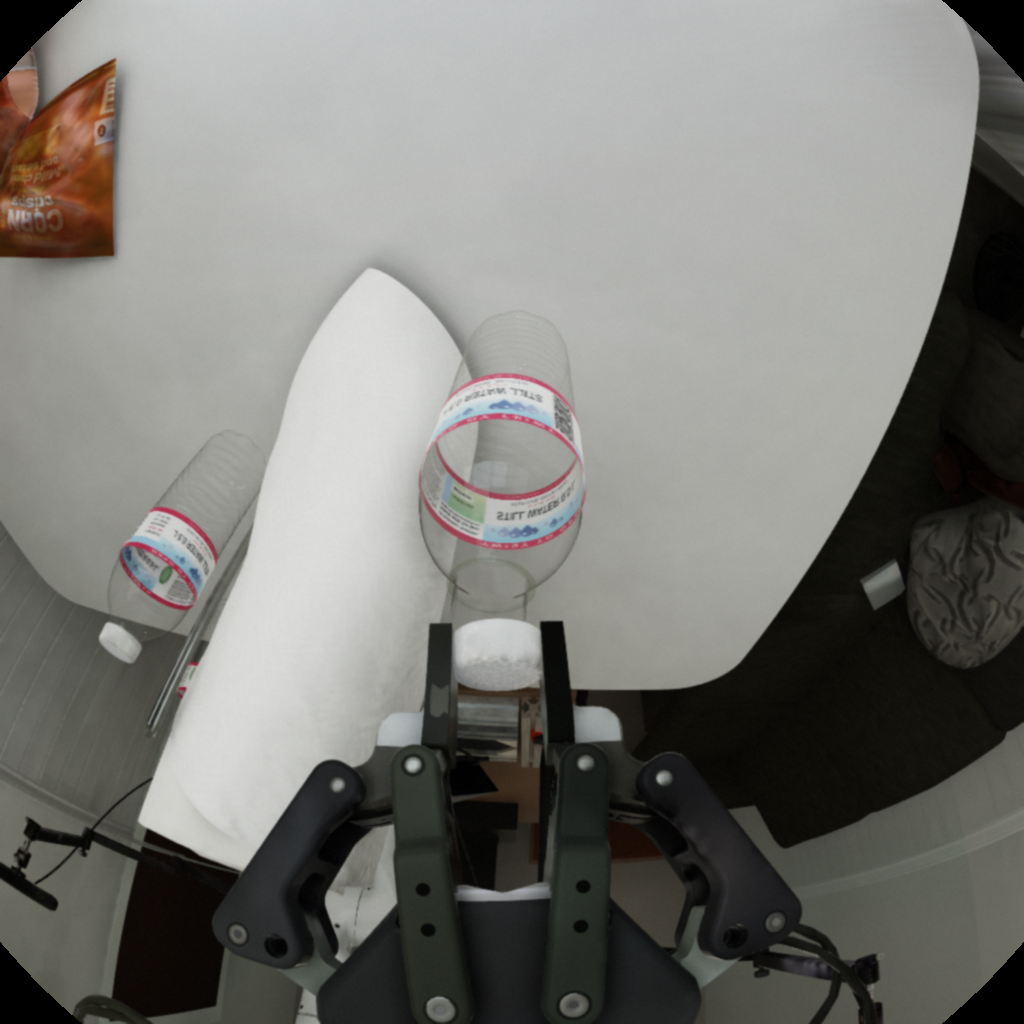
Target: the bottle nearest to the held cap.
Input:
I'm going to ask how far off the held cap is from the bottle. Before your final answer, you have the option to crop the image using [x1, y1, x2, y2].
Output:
[390, 570, 560, 740]
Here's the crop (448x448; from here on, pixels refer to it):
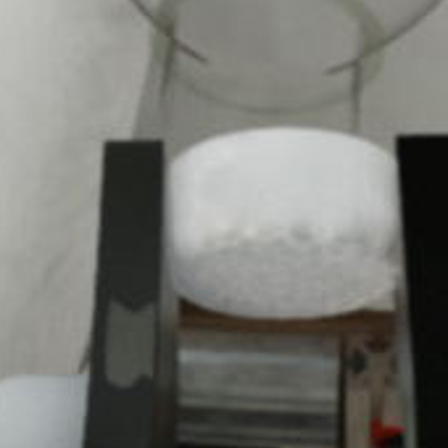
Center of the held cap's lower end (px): (284, 186)
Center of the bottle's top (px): (258, 119)
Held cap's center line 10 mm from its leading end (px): (285, 265)
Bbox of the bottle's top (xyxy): [160, 58, 358, 172]
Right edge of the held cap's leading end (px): (408, 186)
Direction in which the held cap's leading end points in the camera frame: [-0.03, -0.74, 0.68]
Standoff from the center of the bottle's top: 4.4 mm
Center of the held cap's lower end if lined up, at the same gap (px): (254, 151)
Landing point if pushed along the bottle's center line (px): (287, 154)

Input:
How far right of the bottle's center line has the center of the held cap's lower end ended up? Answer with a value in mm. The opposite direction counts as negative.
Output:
3.7

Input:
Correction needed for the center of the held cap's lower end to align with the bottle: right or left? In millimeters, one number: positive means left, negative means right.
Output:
3.7

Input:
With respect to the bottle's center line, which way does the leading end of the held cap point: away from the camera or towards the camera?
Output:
Towards

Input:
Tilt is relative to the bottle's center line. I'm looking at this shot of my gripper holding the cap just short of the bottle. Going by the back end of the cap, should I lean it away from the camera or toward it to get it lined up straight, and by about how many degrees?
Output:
Toward the camera, 5°

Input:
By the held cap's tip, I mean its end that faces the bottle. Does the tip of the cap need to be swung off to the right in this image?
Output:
Yes.

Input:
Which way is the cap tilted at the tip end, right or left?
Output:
Left

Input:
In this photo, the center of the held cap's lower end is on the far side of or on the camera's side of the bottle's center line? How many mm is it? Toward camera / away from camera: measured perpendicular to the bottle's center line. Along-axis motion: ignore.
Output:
Far side, 6.6 mm
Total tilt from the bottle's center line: 7 degrees
